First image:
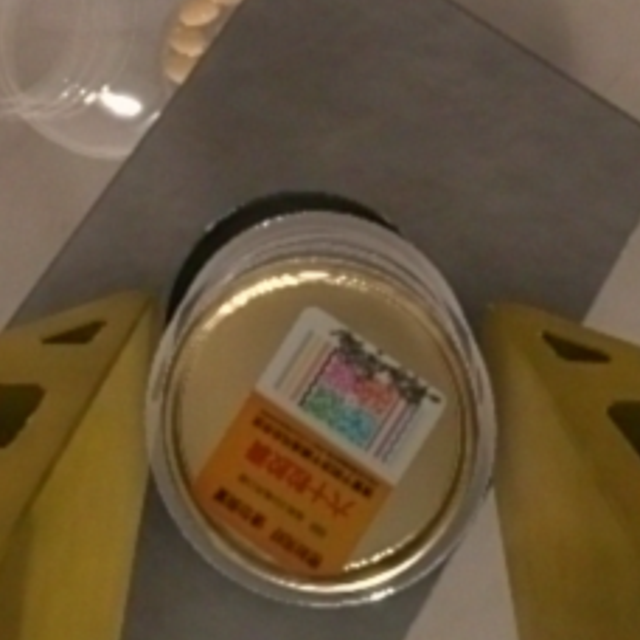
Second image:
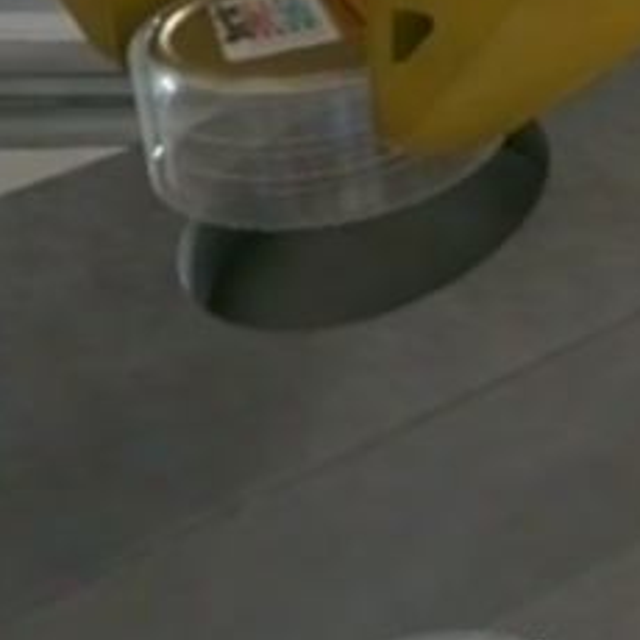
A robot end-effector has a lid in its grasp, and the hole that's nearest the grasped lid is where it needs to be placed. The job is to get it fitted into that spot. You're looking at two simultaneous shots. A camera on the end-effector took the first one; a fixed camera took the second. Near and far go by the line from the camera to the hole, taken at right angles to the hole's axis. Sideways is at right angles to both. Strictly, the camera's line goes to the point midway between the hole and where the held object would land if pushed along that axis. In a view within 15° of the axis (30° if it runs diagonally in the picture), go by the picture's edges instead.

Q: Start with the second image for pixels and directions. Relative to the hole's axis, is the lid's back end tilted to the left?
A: No

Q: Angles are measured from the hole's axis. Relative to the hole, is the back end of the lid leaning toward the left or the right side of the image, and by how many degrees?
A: Toward the right side, 10 degrees

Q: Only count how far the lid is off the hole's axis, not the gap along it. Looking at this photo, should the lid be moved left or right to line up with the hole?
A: It should be moved right.

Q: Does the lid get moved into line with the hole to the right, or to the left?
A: right

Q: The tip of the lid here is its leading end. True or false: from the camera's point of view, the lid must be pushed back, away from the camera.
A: False

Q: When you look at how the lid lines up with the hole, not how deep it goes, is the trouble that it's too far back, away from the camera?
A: Yes

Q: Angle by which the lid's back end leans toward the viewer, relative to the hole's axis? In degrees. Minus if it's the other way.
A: -4
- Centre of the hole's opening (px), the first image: (302, 349)
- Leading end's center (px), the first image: (320, 364)
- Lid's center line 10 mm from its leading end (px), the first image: (318, 402)
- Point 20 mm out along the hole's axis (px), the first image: (301, 389)
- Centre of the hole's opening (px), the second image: (369, 191)
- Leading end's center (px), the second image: (337, 135)
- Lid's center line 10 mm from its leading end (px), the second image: (326, 55)
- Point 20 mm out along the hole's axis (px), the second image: (318, 46)
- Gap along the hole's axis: 7.4 mm
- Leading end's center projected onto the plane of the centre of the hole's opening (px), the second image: (355, 186)
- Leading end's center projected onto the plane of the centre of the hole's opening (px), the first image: (319, 351)

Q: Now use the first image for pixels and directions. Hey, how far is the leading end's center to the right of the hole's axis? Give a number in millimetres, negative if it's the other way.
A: 2.4
